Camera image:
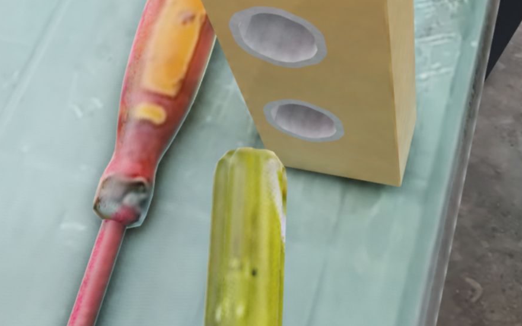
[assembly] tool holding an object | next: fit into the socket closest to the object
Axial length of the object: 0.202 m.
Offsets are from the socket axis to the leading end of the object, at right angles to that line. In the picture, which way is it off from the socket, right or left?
right

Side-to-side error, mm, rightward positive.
3 mm

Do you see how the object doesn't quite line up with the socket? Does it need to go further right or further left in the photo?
It needs to go further left.

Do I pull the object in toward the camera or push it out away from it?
Pull it in toward the camera, 9 mm.

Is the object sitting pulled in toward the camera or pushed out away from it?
Pushed out away from the camera, 9 mm.

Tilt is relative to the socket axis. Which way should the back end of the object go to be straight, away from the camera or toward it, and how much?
Toward the camera, 5 degrees.

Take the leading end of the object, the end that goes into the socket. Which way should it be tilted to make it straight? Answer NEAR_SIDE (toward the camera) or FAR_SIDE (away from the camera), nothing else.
FAR_SIDE

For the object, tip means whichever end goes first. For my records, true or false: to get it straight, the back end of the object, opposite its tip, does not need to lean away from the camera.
True

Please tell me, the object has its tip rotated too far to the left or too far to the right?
Too far to the left.

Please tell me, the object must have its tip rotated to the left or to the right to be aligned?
To the right.
